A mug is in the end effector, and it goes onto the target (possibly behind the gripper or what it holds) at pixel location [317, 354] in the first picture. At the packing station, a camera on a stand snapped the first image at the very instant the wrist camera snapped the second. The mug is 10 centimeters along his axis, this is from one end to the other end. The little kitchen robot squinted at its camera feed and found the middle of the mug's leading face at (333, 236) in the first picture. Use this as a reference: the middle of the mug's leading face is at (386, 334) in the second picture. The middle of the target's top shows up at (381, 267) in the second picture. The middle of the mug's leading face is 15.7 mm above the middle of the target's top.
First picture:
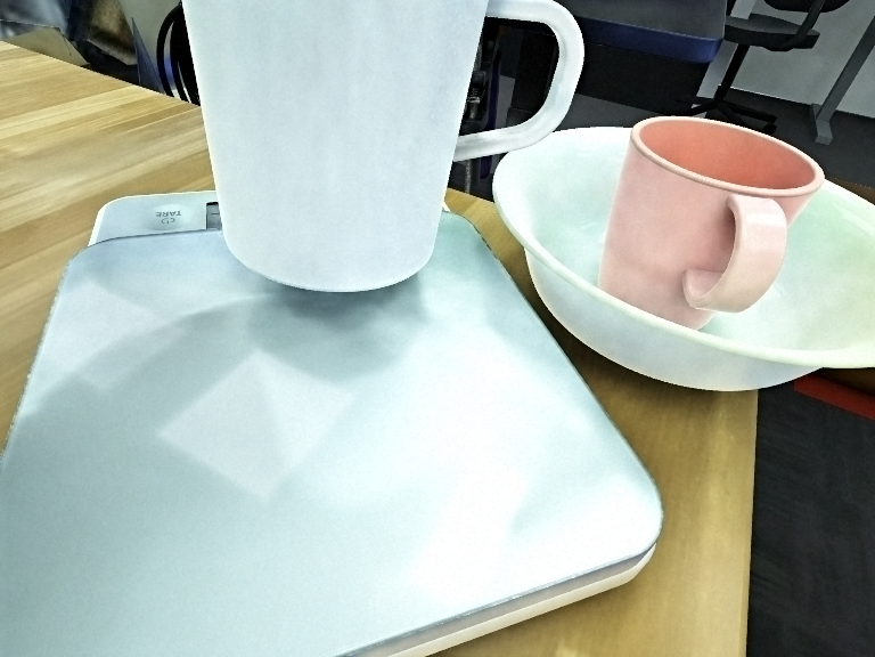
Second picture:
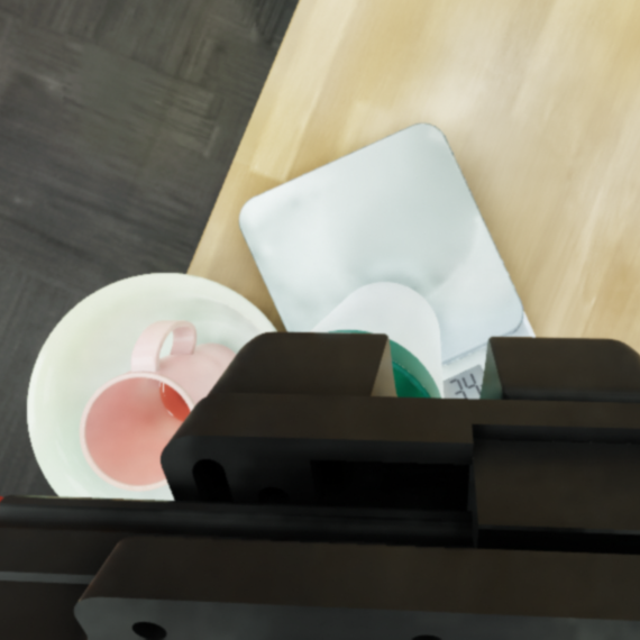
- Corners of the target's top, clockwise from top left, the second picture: (228, 207), (435, 113), (533, 326), (327, 422)

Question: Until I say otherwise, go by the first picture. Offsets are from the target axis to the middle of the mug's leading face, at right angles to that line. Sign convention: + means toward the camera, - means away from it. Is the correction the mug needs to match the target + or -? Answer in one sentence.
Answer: The correction is +.

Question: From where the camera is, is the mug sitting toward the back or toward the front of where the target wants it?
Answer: back
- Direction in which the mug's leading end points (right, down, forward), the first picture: [-0.15, 0.77, 0.62]

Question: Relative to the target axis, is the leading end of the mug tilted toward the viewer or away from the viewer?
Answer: Toward

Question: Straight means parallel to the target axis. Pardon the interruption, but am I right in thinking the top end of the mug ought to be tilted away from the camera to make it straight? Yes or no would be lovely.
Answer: No
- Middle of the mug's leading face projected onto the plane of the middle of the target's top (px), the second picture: (388, 325)

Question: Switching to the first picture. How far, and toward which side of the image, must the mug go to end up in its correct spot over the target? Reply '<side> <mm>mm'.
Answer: left 8mm

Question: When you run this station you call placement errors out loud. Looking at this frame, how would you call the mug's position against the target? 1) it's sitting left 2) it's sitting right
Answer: 2
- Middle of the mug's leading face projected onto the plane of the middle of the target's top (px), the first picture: (336, 275)
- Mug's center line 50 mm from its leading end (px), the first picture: (337, 68)
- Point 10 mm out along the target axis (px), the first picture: (314, 329)
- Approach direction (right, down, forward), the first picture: [-0.09, 0.73, 0.67]
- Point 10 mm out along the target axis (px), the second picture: (379, 269)

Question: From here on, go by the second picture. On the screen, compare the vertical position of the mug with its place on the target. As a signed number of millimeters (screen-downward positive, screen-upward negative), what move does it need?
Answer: -38 mm

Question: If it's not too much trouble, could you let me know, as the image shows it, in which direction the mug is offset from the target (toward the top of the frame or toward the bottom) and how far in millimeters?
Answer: Toward the bottom of the frame, 38 mm
